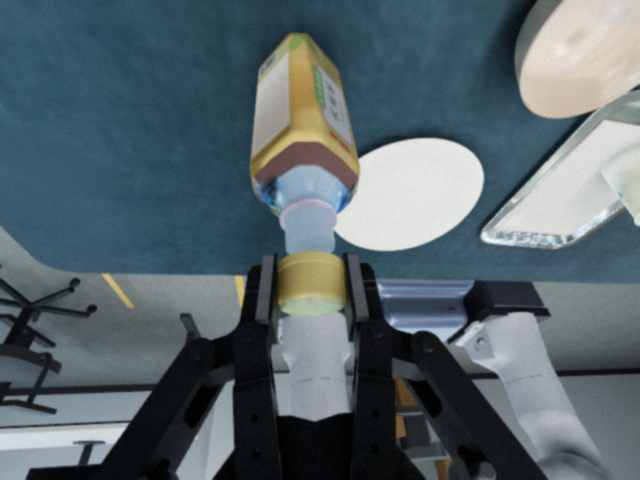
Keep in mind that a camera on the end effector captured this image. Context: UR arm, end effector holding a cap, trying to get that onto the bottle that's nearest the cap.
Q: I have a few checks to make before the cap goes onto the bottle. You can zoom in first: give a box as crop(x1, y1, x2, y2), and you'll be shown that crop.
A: crop(250, 180, 410, 340)
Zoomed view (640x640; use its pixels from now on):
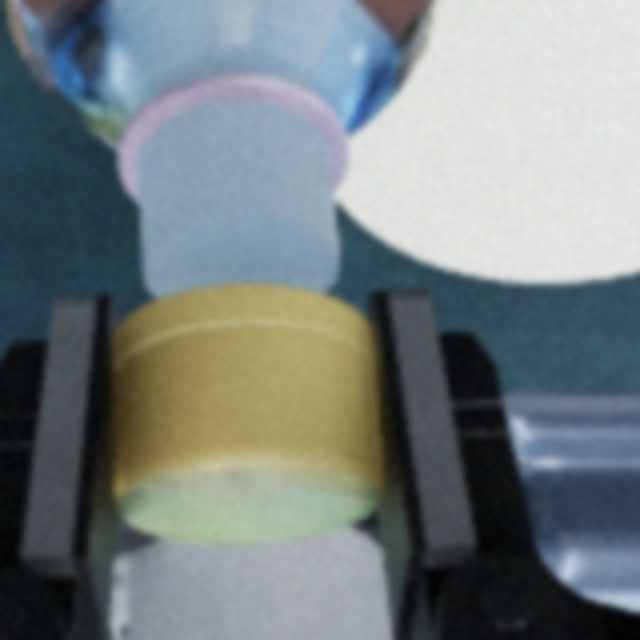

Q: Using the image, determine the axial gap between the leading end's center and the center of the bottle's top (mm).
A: 17.7 mm

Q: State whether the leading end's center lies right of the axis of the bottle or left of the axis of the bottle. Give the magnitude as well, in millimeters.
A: Left, 0.4 mm

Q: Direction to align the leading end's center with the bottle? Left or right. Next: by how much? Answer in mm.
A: Right, 0.4 mm

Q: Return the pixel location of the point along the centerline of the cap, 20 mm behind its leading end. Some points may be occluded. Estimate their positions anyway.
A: x=247, y=500

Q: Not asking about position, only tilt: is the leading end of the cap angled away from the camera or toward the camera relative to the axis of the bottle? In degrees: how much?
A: Toward, 8°

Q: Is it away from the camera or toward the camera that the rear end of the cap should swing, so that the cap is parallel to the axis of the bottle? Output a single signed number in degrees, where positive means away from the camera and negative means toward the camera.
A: -8

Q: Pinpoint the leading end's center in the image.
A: x=242, y=343

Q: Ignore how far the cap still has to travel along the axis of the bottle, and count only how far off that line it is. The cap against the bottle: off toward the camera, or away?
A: toward the camera

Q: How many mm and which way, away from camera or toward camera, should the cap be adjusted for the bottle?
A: 9.2 mm away from the camera.

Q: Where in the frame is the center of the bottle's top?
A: x=241, y=271

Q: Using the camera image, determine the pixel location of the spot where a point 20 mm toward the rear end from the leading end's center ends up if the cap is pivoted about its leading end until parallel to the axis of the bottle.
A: x=249, y=491

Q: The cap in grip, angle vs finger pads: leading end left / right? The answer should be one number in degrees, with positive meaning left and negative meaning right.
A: 1

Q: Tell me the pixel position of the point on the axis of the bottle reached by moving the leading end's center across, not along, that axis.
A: x=247, y=381

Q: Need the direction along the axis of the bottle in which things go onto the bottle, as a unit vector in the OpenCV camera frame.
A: [-0.06, -0.79, 0.61]

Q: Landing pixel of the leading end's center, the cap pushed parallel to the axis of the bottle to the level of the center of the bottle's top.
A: x=236, y=230

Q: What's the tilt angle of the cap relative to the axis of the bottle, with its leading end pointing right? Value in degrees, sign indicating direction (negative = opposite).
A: 1

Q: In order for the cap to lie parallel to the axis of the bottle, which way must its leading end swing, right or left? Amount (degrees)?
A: Left, 1°
